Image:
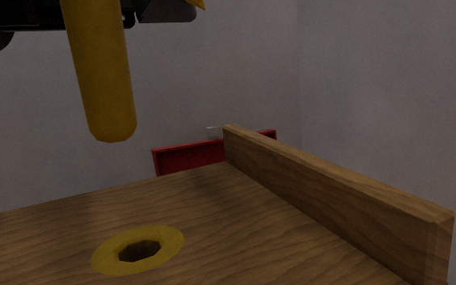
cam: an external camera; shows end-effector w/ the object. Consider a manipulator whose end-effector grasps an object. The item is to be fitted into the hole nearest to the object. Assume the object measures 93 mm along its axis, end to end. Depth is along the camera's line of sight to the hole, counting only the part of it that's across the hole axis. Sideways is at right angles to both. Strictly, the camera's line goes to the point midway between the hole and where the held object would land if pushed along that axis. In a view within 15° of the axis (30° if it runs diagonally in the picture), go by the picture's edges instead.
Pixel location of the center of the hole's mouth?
(139, 247)
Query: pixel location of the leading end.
(114, 135)
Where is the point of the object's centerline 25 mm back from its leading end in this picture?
(93, 21)
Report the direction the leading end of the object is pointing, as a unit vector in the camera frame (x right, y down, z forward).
[-0.08, 0.84, 0.53]
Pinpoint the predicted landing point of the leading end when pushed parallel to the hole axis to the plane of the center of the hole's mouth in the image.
(140, 252)
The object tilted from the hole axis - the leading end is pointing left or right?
left
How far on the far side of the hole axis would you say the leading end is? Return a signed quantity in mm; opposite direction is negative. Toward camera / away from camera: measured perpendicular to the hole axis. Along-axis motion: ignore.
-3
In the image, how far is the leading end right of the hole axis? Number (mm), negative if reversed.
0
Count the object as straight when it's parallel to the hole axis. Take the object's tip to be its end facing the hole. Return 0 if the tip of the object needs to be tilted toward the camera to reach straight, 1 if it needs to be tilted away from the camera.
0
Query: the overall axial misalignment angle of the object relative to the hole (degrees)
15°
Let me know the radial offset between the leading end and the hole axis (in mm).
3 mm
